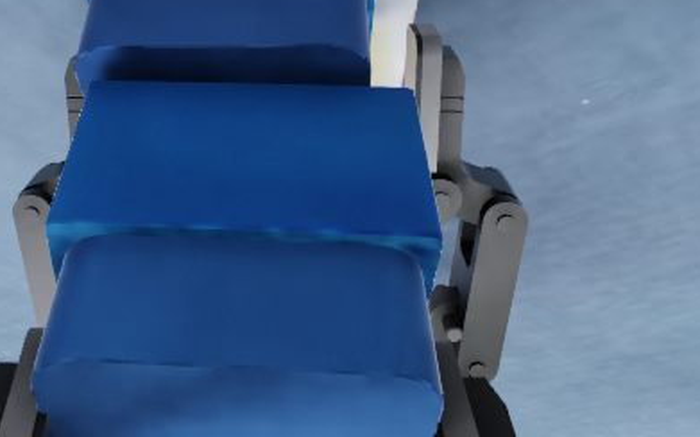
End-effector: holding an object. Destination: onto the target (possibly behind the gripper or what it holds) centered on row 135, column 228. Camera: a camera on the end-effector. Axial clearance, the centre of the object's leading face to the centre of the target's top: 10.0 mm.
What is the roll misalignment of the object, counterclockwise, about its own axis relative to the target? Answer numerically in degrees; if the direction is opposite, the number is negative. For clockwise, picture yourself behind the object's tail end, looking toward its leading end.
-3.4
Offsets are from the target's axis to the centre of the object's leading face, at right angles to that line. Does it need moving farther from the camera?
No.
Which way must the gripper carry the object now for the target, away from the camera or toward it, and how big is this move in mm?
Toward the camera, 9.3 mm.
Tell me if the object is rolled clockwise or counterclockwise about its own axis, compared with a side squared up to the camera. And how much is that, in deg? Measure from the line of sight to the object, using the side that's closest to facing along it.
counterclockwise, 1.6°
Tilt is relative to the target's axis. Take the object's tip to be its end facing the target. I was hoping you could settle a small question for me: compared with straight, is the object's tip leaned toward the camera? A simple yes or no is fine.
No
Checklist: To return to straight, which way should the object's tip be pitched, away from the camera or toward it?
The tip should be pitched 13.4° toward the camera.
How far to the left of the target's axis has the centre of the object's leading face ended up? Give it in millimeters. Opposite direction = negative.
-5.2
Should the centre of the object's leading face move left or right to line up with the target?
left
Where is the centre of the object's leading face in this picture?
(248, 198)
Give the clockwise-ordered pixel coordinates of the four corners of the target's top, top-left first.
(62, 47), (375, 43), (360, 204), (120, 202)
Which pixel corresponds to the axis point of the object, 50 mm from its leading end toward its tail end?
(238, 415)
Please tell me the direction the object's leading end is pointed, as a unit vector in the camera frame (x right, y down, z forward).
[0.06, -0.61, 0.79]
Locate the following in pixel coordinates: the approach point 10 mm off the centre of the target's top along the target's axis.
(226, 174)
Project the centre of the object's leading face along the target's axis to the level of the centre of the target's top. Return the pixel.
(250, 159)
